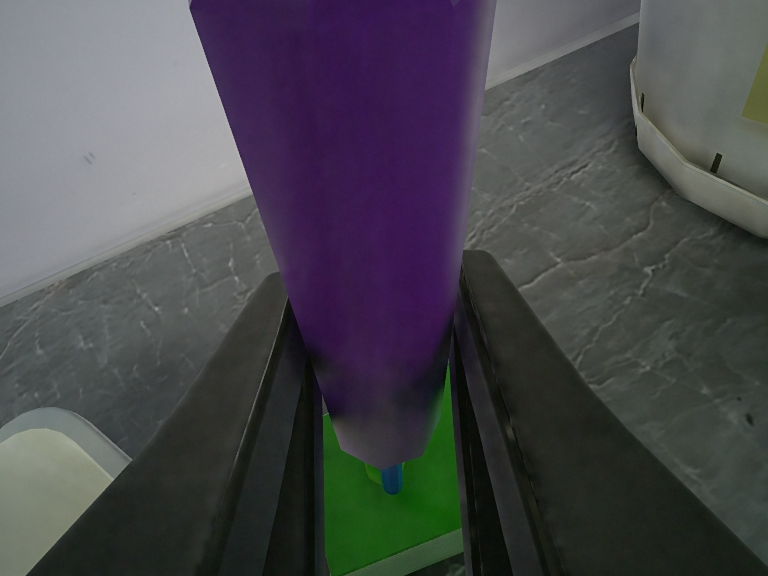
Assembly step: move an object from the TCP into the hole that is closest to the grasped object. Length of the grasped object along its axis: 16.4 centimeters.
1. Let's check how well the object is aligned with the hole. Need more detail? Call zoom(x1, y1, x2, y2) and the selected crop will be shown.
zoom(310, 400, 480, 570)
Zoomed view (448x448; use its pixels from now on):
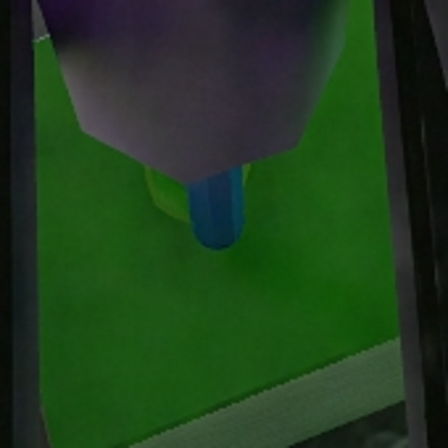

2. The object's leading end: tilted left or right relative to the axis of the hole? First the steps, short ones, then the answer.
Leading end at (217, 229)
30 mm back along its center line: (207, 126)
If it were straight, that would be at (117, 150)
The difference has a component of 86.0 px right
At about 12.19 px/mm, that's 86.0 / 12.19 = 7.1 mm
Its rear end leans asin(7.1 / 30) = 14° that way, so its leading end points left
Final answer: left

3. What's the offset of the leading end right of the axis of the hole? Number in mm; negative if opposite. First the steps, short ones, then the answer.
Leading end at (217, 229), hole at (196, 165)
Gap along the axis ≈ 1.7 mm
Pushed straight in, it lands at (222, 232)
Its miss has a component of 25.5 px right
Scale that way ≈ 9.62 px/mm
Offset = 25.5 / 9.62 = 2.7 mm
Final answer: 2.7

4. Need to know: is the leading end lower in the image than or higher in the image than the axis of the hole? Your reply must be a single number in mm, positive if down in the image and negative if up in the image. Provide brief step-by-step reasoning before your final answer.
Leading end at (217, 229), hole at (196, 165)
Gap along the axis ≈ 1.7 mm
Pushed straight in, it lands at (222, 232)
Its miss has a component of 69.2 px down in the image
Scale that way ≈ 10.44 px/mm
Offset = 69.2 / 10.44 = 6.6 mm
Final answer: 6.6

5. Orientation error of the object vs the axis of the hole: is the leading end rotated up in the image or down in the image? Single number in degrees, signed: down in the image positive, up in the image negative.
3
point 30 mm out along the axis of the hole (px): (97, 76)
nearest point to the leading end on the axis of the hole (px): (191, 160)
